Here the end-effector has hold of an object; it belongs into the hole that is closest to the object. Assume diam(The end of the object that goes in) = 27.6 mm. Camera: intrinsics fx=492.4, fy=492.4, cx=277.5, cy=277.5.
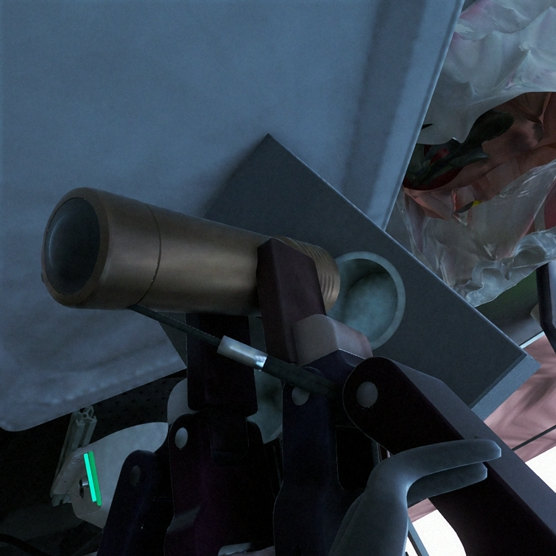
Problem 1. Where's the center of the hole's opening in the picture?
(354, 301)
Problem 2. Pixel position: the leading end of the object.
(306, 283)
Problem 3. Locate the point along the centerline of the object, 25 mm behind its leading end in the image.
(264, 276)
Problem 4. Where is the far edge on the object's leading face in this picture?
(278, 270)
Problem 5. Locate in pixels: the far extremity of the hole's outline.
(319, 286)
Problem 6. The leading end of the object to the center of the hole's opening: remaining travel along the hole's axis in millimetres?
8.8 mm
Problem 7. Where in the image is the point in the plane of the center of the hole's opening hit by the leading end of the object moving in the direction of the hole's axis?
(318, 288)
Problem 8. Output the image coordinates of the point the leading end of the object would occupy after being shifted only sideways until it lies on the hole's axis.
(343, 296)
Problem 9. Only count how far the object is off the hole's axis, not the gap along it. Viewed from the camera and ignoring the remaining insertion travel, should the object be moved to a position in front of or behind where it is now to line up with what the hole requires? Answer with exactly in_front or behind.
in_front
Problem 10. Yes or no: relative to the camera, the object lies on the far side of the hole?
Yes
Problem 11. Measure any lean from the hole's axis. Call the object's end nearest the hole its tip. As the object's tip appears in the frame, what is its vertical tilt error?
Tip tilted up
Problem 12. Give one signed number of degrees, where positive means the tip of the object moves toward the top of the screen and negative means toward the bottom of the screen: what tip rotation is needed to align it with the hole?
-7.7
